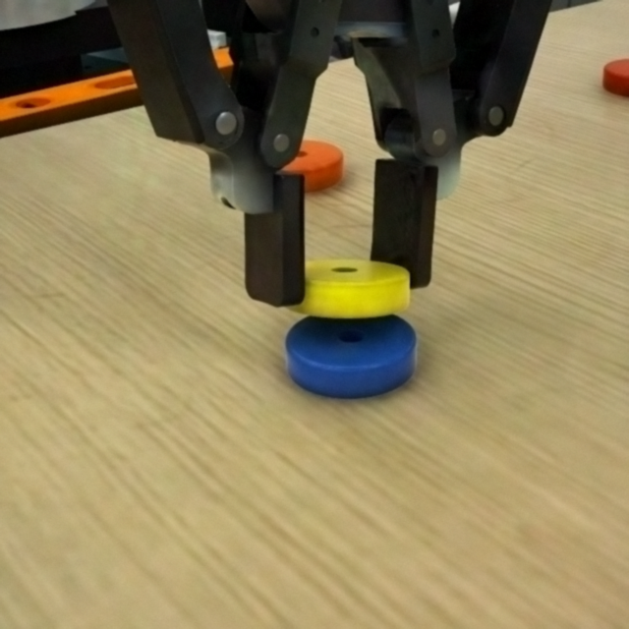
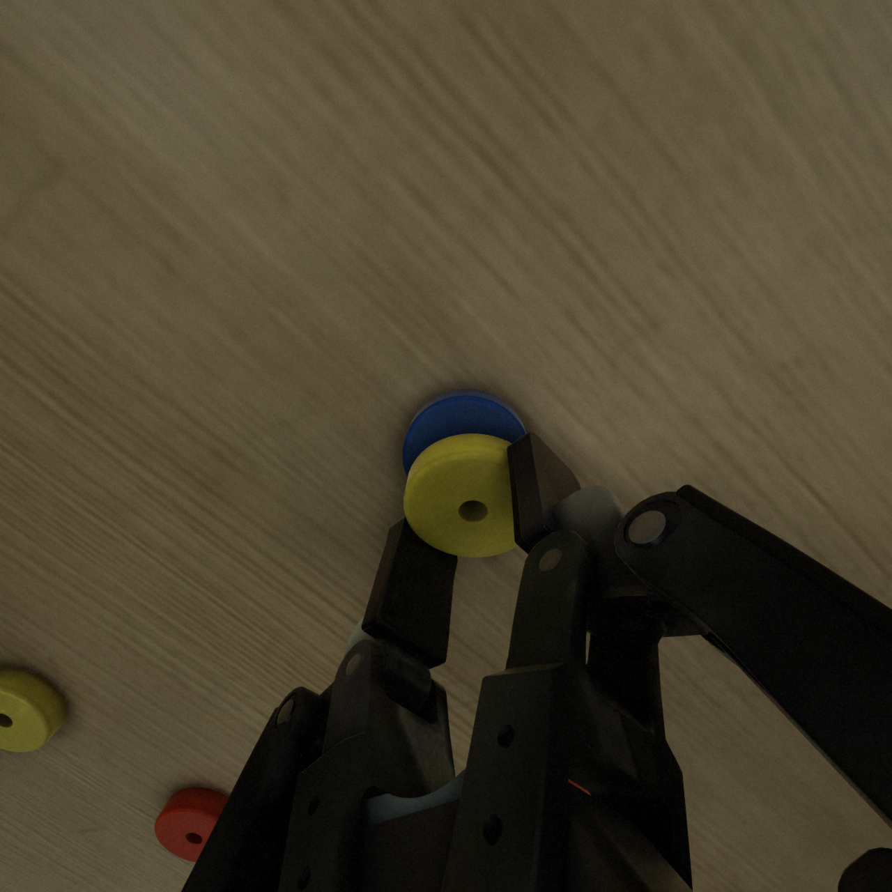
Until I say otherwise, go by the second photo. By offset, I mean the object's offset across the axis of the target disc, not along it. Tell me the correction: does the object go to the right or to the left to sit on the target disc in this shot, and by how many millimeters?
To the left, 2.5 millimeters
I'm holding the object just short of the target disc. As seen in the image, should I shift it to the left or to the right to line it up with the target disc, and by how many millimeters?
To the left, 2.5 mm
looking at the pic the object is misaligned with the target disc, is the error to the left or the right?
to the right
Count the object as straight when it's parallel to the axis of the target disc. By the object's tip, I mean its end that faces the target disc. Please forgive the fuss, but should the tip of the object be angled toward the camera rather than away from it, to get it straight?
No
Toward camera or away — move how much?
5.3 mm toward the camera.
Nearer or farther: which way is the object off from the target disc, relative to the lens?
Farther
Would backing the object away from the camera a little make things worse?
Yes
